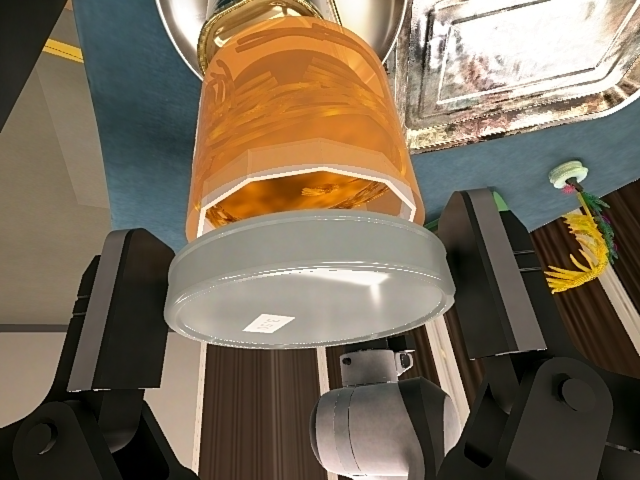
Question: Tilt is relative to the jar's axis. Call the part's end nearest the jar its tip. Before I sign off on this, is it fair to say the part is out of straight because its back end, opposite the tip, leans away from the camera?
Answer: No

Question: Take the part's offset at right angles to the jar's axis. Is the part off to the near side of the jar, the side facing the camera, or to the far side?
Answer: near

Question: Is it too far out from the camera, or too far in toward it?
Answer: Too far in toward the camera, 3.9 mm.

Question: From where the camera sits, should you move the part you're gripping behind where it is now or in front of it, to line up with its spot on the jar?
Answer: Behind
